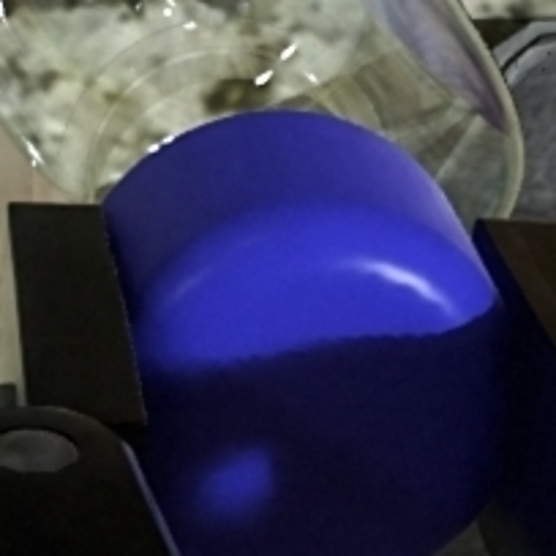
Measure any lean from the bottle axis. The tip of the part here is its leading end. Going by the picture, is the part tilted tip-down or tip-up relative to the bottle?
tip-up

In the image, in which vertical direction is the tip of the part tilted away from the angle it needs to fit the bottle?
Up

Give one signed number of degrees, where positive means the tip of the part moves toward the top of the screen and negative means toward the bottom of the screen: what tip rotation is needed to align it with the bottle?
-10.7

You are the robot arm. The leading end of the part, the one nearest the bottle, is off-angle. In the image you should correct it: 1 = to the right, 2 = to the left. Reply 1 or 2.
1

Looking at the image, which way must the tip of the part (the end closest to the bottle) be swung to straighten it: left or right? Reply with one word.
right
